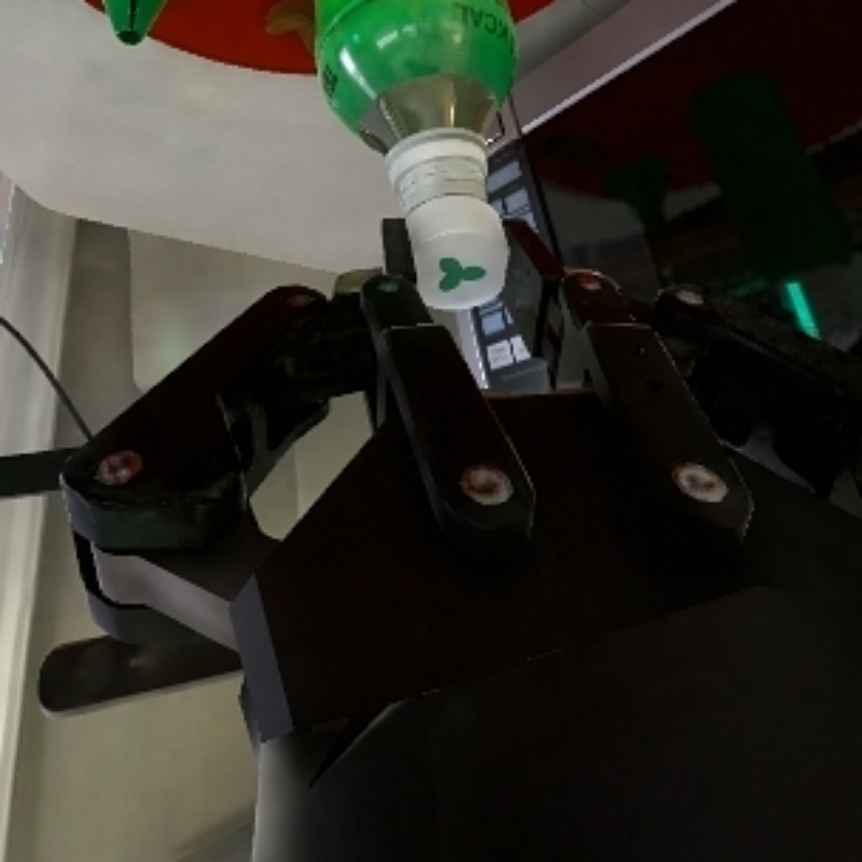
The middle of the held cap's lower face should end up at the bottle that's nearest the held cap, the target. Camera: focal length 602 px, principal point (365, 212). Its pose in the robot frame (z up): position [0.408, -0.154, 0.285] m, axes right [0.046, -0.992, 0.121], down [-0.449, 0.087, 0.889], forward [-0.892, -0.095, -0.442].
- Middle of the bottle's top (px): (446, 213)
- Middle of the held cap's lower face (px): (450, 235)
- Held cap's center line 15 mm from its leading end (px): (458, 270)
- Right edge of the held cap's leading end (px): (502, 225)
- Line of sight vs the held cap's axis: 40.7°
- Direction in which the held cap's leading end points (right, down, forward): [-0.02, -0.61, 0.79]
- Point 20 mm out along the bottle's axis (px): (459, 275)
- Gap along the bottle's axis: 8 mm
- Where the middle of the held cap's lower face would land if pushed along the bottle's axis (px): (445, 210)
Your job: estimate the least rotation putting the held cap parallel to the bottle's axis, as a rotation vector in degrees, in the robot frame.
[6, -26, 0]
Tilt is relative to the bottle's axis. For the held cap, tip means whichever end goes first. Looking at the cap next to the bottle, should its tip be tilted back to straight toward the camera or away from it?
Its tip should be tilted back toward the camera.
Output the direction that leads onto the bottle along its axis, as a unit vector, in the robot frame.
[0.00, 0.00, -1.00]
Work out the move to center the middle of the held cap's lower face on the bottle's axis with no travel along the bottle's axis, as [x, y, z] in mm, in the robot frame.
[-1.7, -0.6, 0.0]
